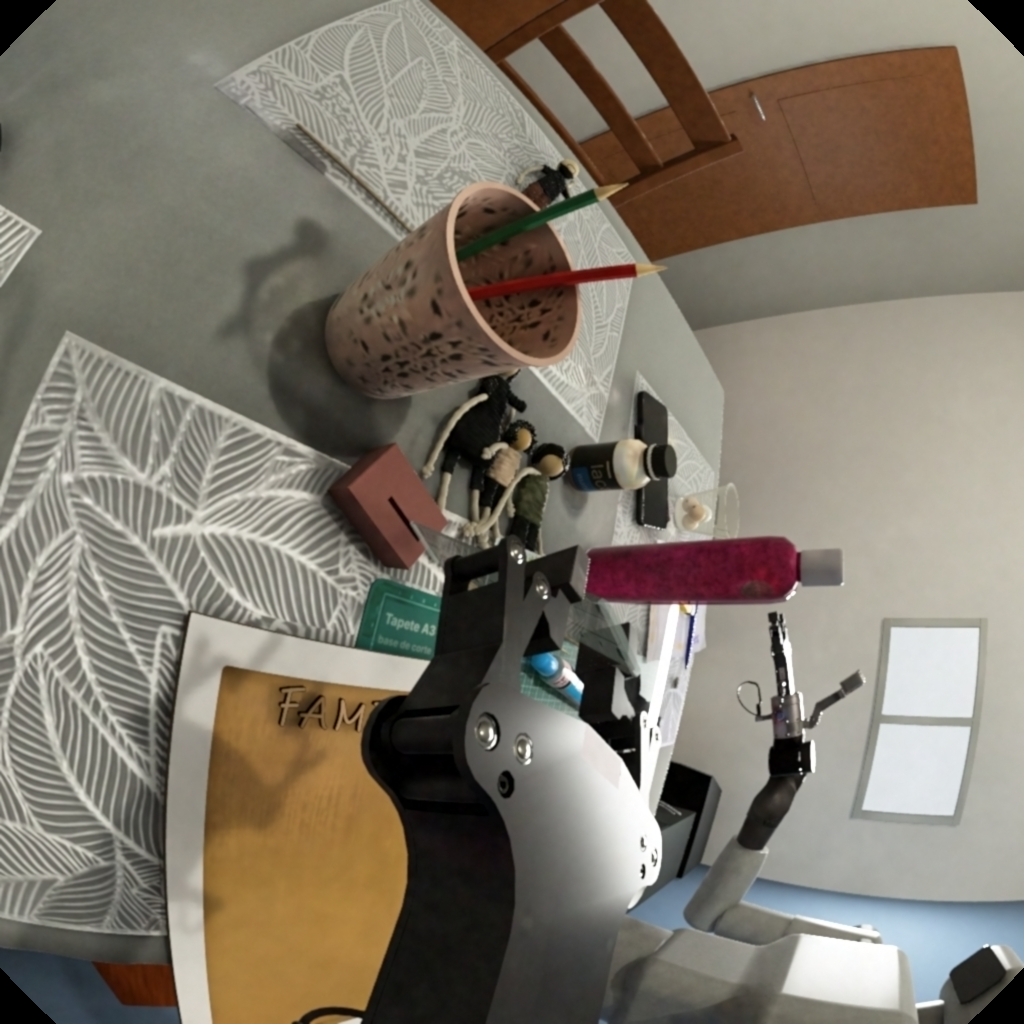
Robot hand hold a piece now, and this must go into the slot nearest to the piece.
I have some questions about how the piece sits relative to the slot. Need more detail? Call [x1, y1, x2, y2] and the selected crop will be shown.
[390, 430, 640, 680]
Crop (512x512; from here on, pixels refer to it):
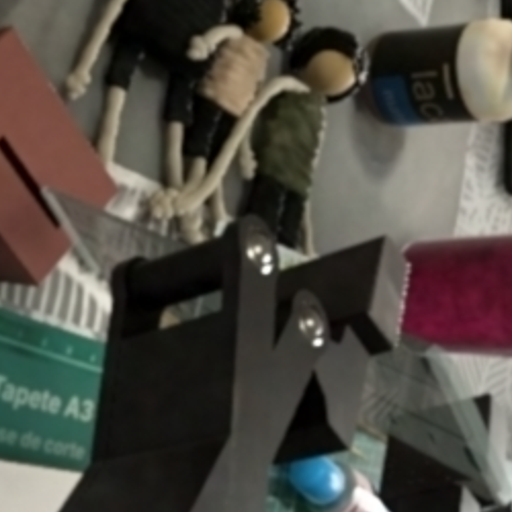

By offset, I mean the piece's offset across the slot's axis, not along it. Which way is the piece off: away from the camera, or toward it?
away

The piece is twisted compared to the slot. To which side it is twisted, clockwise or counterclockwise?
Clockwise

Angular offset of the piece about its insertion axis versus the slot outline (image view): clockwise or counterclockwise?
clockwise

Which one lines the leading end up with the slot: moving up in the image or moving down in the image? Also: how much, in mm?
12.8 mm up

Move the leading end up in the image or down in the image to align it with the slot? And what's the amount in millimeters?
12.8 mm up

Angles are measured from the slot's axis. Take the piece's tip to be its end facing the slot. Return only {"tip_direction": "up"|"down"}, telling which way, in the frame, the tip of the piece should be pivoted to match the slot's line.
{"tip_direction": "down"}

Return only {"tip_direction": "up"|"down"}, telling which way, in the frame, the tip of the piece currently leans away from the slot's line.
{"tip_direction": "up"}

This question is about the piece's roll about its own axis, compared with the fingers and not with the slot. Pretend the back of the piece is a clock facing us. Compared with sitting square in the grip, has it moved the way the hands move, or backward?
It has moved the way the hands move, 8°.

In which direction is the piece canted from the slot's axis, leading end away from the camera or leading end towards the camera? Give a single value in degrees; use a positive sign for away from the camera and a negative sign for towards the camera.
19

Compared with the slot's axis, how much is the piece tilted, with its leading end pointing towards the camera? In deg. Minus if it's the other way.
-19

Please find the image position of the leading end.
(68, 230)

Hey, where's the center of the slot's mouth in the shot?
(30, 183)

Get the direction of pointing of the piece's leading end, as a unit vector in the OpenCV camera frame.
[-0.48, -0.11, 0.87]

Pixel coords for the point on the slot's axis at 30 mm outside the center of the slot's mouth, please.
(100, 181)

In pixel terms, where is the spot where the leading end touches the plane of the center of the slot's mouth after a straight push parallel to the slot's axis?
(62, 230)

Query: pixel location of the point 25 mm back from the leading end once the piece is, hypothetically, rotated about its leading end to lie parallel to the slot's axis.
(127, 232)
